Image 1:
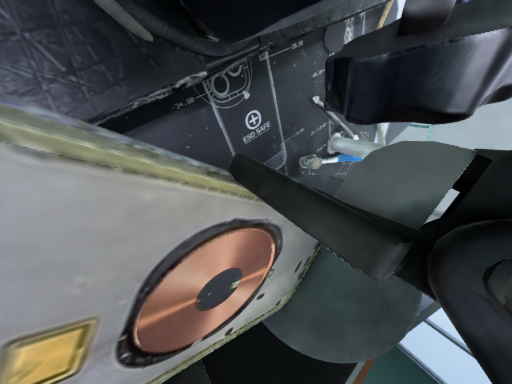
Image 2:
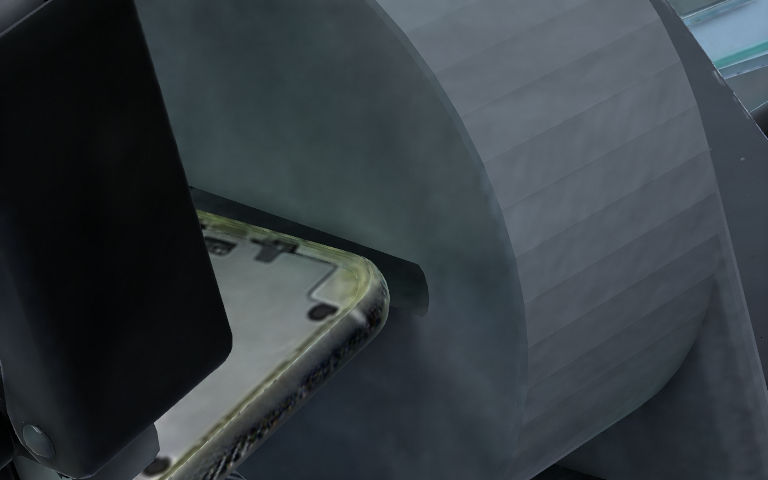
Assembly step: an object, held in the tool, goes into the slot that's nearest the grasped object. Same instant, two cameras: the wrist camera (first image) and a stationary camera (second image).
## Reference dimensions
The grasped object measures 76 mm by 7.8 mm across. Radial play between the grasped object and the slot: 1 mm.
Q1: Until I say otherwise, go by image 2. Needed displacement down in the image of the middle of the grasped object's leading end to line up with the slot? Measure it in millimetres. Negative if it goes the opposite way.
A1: 2

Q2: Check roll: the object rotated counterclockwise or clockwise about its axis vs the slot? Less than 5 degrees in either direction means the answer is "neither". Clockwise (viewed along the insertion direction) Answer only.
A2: neither
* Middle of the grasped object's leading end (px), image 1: [308, 257]
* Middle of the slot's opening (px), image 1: [306, 257]
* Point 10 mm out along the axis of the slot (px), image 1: [302, 260]
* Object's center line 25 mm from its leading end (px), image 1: [289, 262]
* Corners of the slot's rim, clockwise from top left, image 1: [328, 205], [342, 212], [285, 308], [274, 298]
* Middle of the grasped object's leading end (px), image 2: [250, 233]
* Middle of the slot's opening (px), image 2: [268, 237]
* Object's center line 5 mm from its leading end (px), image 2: [231, 249]
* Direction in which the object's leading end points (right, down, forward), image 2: [0.61, -0.55, 0.57]
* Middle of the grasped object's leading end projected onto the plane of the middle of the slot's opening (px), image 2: [261, 227]
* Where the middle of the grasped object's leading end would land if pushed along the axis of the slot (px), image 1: [309, 257]

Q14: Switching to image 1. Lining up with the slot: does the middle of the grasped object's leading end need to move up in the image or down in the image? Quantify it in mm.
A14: 1 mm down
